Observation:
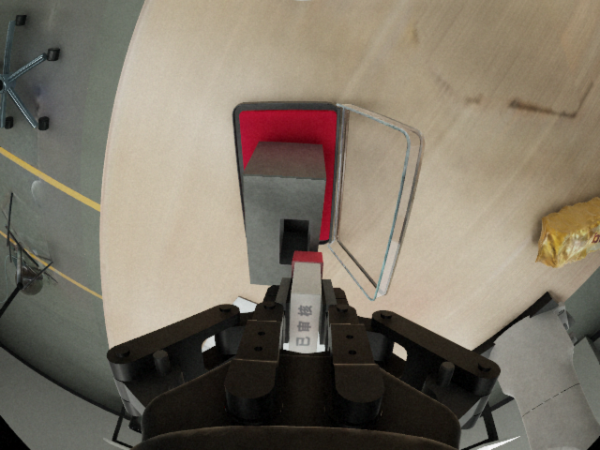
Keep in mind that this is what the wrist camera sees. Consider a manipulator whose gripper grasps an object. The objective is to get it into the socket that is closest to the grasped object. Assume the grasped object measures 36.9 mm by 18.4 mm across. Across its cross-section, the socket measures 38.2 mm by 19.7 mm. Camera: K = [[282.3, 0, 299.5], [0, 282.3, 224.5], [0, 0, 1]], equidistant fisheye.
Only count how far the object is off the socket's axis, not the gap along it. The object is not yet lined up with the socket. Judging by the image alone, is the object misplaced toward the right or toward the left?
Toward the right
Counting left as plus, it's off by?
-9 mm
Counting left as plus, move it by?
9 mm
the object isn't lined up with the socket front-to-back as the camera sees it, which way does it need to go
forward, toward the camera
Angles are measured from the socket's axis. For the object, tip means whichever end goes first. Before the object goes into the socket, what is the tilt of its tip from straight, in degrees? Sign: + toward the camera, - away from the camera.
-25°
